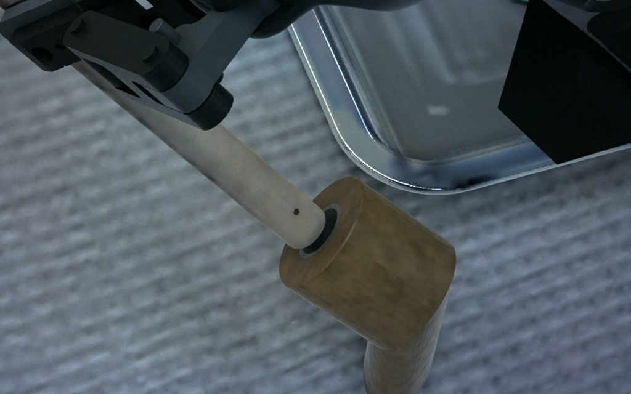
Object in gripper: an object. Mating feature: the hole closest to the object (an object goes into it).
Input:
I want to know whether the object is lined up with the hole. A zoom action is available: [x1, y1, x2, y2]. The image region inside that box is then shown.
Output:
[180, 90, 410, 320]
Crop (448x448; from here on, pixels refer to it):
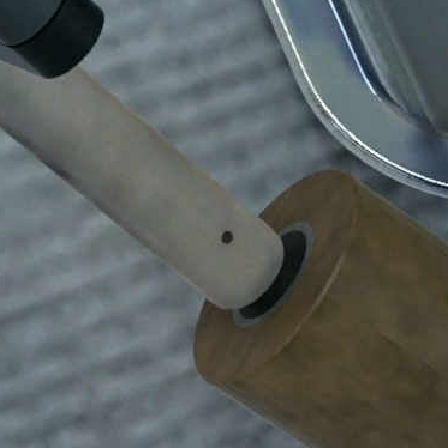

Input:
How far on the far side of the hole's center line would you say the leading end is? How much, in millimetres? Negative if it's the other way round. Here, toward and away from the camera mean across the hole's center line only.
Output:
-1.7

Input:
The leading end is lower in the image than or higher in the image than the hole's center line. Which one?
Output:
Lower

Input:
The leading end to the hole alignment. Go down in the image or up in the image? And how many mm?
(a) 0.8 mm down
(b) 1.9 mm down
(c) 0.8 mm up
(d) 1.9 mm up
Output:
d

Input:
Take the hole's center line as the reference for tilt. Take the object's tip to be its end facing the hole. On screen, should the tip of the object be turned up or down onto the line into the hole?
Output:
up

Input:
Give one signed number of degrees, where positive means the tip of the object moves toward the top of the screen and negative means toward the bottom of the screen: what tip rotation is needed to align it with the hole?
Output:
5.0

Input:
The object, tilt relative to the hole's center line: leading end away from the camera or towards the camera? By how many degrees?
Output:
Away, 7.0°

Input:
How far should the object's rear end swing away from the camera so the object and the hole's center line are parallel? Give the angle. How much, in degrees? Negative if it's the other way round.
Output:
7.0

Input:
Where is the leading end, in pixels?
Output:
(254, 276)

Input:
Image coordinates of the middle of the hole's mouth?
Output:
(272, 274)

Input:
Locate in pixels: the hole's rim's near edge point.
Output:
(290, 286)

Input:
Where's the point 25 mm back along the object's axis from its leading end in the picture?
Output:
(151, 190)

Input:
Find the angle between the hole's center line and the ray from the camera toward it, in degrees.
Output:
66.7°

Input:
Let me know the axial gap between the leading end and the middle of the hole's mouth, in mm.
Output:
3.2 mm

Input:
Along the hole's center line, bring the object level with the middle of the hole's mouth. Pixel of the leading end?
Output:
(269, 286)
